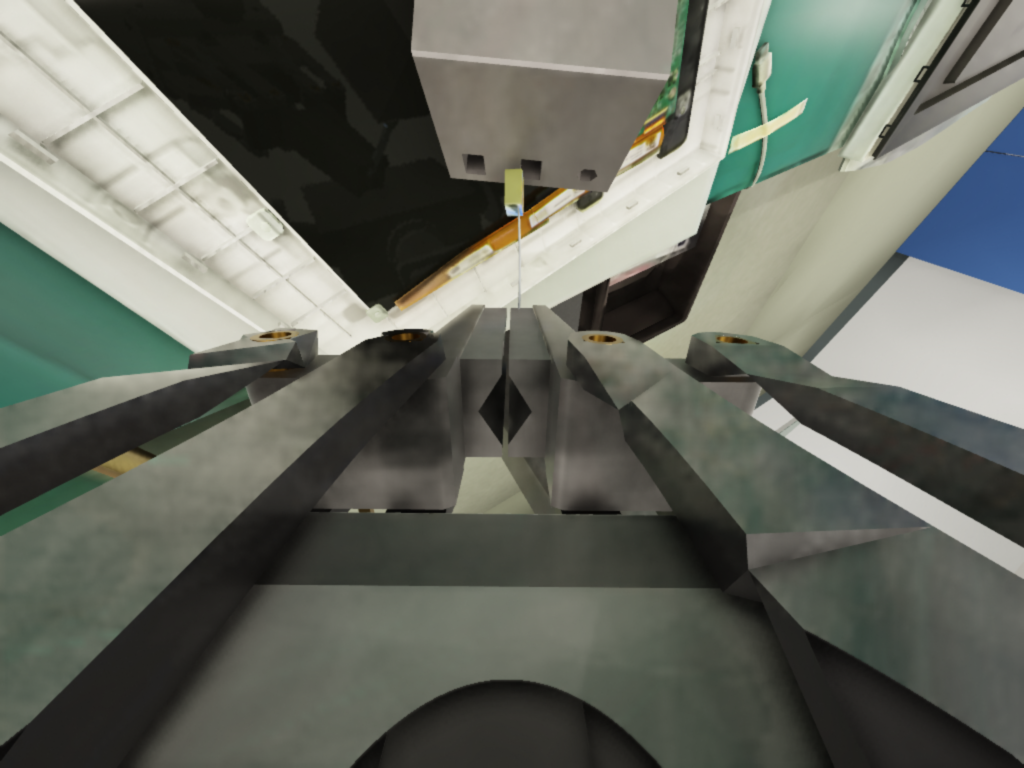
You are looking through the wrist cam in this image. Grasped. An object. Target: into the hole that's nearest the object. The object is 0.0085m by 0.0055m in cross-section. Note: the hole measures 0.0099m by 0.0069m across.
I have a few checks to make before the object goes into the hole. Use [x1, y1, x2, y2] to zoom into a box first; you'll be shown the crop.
[440, 120, 590, 270]
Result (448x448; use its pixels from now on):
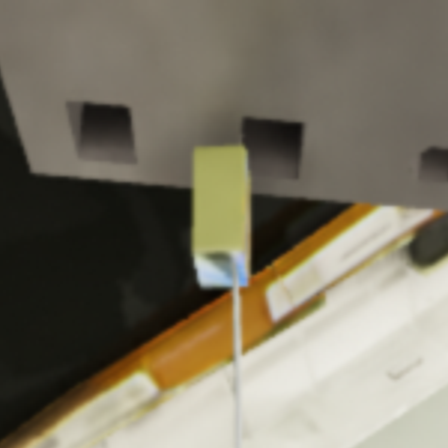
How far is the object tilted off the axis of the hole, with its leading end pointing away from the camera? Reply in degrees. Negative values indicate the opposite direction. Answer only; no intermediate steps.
-1
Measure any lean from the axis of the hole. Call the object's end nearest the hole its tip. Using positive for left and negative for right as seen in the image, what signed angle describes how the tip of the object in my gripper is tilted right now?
4°
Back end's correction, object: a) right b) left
b
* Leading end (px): [223, 166]
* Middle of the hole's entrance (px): [271, 149]
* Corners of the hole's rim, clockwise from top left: [241, 116], [306, 123], [298, 180], [239, 174]
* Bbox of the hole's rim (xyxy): [239, 116, 306, 180]
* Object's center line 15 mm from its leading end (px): [221, 304]
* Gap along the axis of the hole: 2 mm
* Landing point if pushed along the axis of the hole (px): [225, 145]
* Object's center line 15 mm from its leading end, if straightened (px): [211, 303]
